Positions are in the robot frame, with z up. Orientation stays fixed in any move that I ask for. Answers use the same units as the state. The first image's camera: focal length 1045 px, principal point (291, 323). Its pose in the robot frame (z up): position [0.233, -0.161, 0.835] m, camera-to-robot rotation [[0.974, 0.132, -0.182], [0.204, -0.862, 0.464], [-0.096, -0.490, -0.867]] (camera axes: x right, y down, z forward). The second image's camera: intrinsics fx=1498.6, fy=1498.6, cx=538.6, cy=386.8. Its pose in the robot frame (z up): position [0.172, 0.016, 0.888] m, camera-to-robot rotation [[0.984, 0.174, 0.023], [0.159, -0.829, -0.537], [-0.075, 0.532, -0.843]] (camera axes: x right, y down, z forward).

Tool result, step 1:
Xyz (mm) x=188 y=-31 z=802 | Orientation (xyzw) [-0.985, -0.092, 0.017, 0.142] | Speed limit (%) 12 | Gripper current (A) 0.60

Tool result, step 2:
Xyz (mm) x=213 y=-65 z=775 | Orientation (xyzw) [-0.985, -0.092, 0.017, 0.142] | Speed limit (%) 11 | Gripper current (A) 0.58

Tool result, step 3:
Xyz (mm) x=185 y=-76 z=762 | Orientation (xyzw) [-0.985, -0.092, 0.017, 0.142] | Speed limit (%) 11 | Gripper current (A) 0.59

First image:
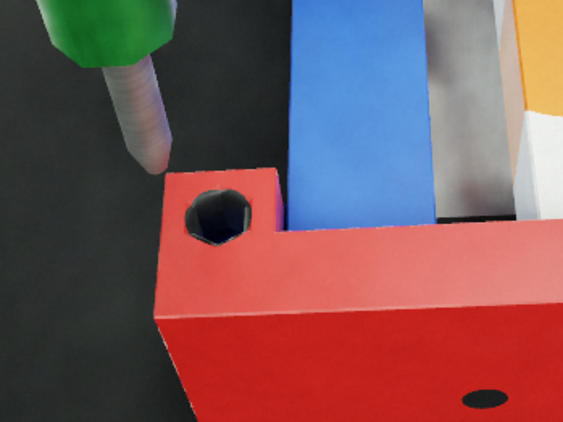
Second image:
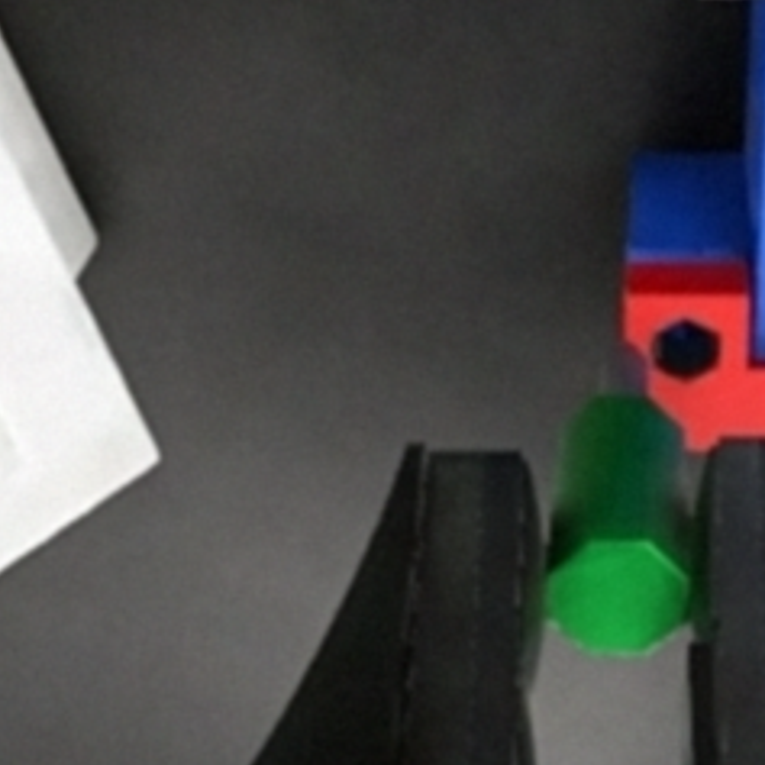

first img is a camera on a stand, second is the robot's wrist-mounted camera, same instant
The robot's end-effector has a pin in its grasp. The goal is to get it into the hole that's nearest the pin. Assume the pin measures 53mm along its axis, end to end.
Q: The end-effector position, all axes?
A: x=185 y=-76 z=762
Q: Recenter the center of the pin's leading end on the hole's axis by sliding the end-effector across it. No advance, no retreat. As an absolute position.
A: x=193 y=-78 z=762
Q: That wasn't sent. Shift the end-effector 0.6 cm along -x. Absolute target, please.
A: x=179 y=-76 z=762
